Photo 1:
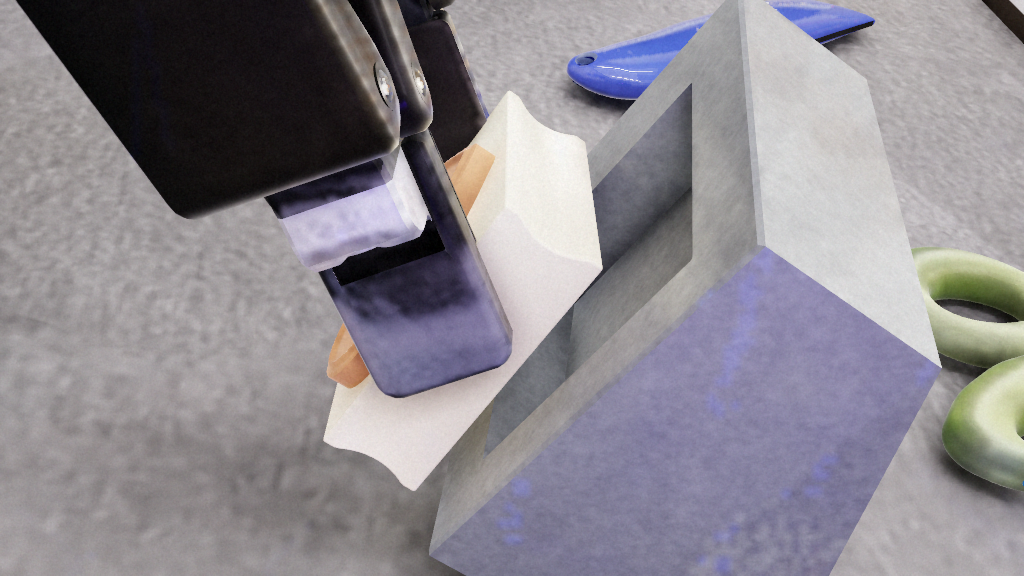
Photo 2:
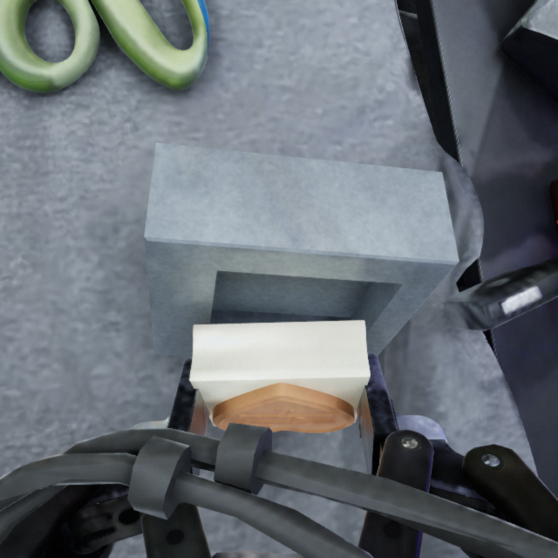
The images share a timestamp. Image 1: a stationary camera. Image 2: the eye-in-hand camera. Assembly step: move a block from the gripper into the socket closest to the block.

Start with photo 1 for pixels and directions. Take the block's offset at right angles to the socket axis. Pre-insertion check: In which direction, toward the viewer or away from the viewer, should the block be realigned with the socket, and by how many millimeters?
Toward the viewer, 11 mm
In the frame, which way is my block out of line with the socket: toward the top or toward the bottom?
bottom
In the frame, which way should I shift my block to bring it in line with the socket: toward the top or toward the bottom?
top
